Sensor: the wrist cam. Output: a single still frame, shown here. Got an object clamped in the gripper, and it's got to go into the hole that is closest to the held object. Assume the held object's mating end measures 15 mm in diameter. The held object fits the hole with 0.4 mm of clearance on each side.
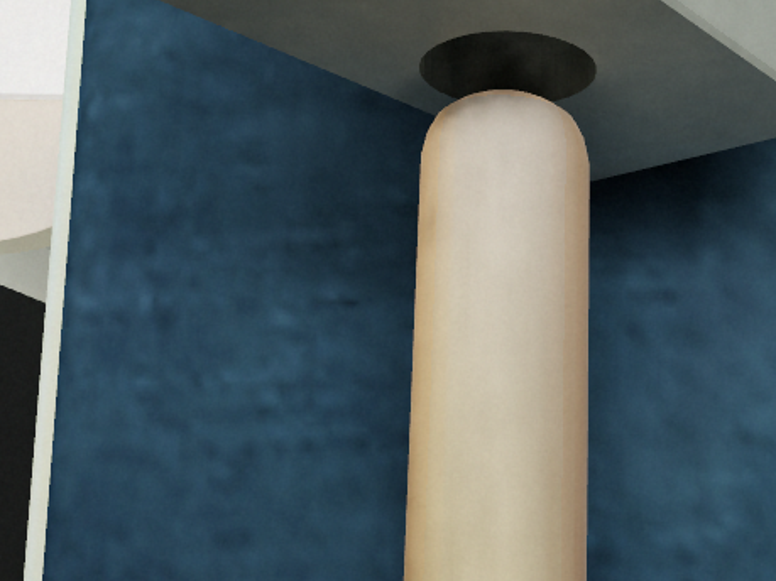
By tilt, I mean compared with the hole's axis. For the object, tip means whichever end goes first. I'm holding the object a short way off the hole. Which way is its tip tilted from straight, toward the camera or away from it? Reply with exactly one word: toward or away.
away
